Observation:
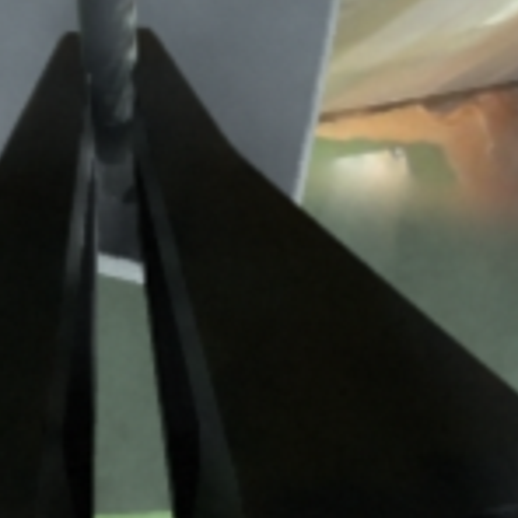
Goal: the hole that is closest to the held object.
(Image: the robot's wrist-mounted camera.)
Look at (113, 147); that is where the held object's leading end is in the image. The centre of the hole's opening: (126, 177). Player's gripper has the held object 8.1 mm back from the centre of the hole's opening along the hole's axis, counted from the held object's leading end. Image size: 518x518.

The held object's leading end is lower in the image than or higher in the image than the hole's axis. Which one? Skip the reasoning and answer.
higher
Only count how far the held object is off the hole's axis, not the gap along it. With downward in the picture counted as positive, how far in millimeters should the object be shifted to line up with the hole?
+2.4 mm
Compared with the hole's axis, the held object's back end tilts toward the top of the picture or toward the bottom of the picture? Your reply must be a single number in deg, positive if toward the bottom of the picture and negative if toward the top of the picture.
-7
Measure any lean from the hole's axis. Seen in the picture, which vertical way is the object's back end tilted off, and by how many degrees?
Up, 7°
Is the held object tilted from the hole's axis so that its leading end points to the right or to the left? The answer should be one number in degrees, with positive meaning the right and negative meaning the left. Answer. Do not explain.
-9
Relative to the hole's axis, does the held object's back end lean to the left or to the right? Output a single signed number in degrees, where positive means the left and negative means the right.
-9
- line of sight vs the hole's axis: 16°
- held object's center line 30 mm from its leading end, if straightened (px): (62, 73)
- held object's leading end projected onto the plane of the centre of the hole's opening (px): (123, 161)
